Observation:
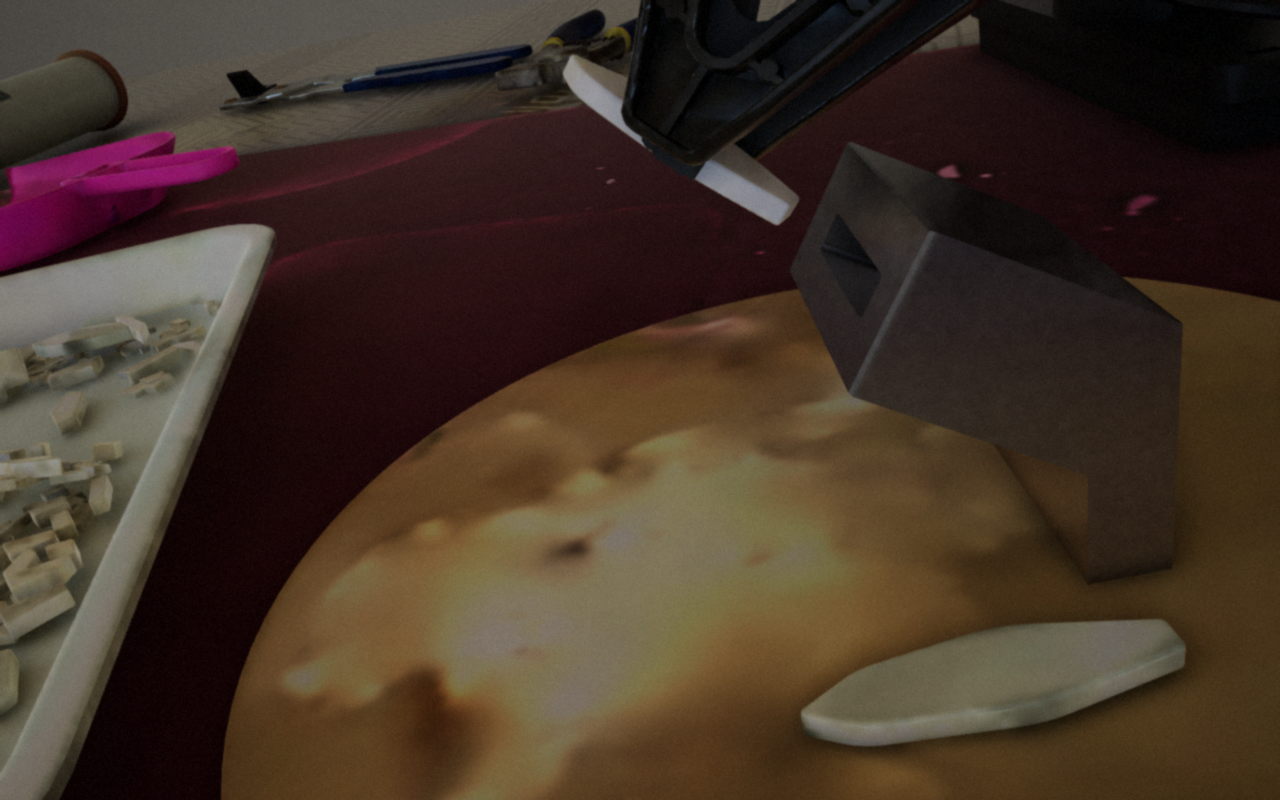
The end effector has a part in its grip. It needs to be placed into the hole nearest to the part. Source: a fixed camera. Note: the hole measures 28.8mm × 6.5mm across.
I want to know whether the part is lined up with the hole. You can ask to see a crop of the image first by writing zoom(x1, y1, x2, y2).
zoom(490, 0, 1000, 510)
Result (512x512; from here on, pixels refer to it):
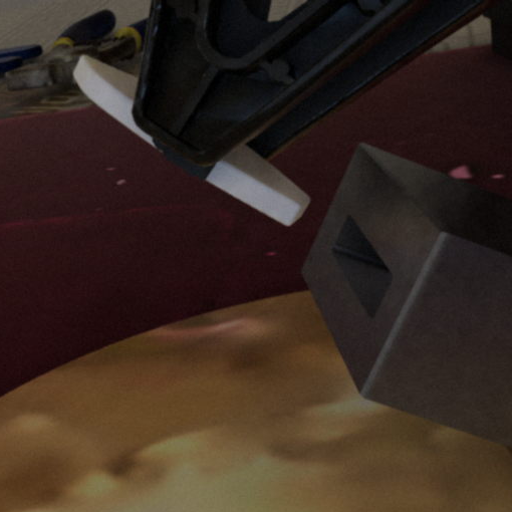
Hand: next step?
Tilt the part's tail end 14° toward the bottom of the picture and 24° toward the viewer, pivoting on its leading end. Move the part 3.7 mm toward the bottom of the picture and 10.3 mm toward the viewer. Then guide it straight in.
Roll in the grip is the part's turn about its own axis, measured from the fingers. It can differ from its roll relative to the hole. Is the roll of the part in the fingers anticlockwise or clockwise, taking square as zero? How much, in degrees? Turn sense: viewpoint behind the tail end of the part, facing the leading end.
5° clockwise
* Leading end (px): [303, 215]
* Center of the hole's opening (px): [359, 263]
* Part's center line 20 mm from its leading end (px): [193, 140]
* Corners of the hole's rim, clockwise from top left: [348, 212], [394, 276], [371, 322], [330, 252]
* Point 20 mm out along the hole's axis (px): [225, 215]
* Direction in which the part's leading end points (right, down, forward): [0.79, 0.58, -0.18]
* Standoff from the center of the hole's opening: 7.1 mm
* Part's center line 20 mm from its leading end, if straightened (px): [175, 168]
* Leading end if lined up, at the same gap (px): [312, 246]
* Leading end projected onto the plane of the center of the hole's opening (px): [348, 231]
